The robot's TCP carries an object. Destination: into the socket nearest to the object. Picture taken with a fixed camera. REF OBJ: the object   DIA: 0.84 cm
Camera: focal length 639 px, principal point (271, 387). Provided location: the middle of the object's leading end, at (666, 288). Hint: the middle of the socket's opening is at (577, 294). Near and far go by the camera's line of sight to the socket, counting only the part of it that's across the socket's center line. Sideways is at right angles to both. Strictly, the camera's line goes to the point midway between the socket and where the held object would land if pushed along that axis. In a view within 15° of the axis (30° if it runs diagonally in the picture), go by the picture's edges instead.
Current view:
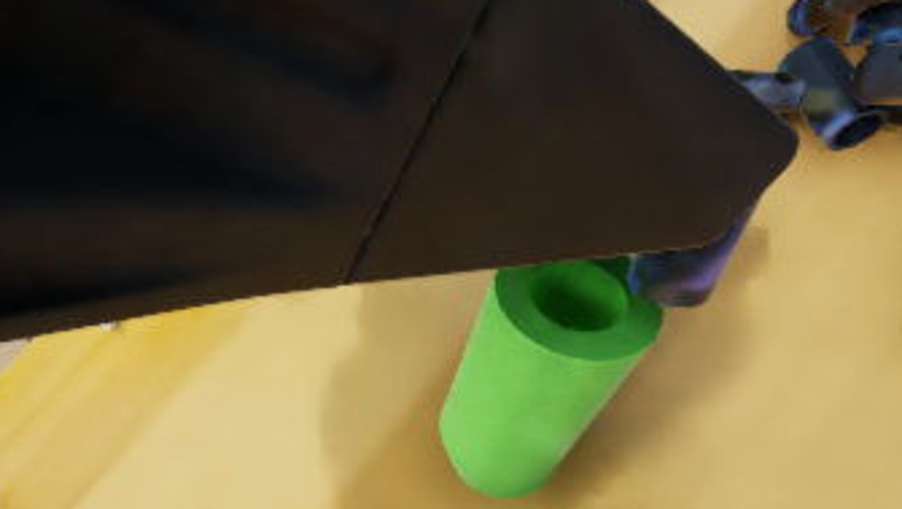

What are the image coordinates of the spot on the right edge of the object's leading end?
(708, 301)

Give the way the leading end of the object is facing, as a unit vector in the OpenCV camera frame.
[0.03, 0.74, 0.67]

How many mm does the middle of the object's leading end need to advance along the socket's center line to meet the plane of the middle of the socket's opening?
2.5 mm

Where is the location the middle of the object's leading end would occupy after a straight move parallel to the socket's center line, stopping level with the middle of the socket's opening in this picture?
(655, 303)

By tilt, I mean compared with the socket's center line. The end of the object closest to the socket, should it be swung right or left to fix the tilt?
It should be swung left.

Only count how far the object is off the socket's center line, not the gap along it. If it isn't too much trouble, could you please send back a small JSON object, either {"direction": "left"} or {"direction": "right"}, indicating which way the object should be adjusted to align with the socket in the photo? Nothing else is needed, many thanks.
{"direction": "left"}

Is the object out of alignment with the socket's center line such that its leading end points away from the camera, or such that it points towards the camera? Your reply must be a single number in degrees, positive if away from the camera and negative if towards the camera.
-13

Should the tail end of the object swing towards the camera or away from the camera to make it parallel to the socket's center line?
towards
